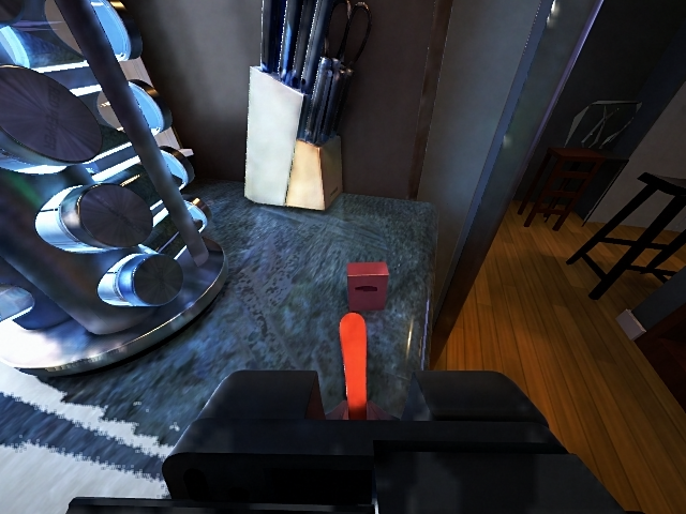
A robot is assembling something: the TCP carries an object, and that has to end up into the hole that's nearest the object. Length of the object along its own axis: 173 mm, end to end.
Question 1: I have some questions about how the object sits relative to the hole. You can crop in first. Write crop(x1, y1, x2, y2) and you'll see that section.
crop(280, 260, 450, 430)
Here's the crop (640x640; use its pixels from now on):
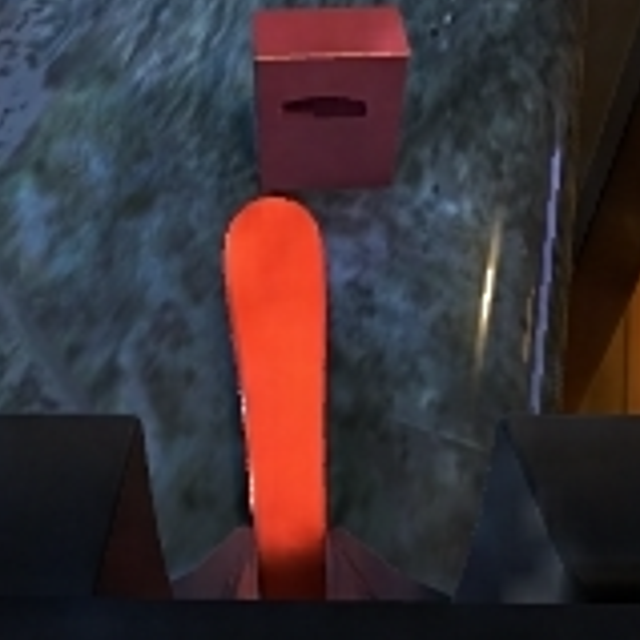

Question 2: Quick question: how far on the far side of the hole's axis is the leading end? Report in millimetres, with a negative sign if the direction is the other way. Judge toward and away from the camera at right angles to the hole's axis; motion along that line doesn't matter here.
3

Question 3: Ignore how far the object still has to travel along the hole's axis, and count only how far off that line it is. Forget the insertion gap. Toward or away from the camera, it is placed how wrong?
Too far away from the camera

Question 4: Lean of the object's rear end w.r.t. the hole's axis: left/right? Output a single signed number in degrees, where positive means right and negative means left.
0
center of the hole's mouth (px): [323, 107]
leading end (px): [272, 203]
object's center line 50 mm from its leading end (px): [287, 418]
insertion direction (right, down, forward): [-0.02, -0.61, 0.79]
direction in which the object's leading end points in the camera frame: [-0.02, -0.62, 0.79]
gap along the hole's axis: 27 mm
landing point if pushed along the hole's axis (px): [267, 121]
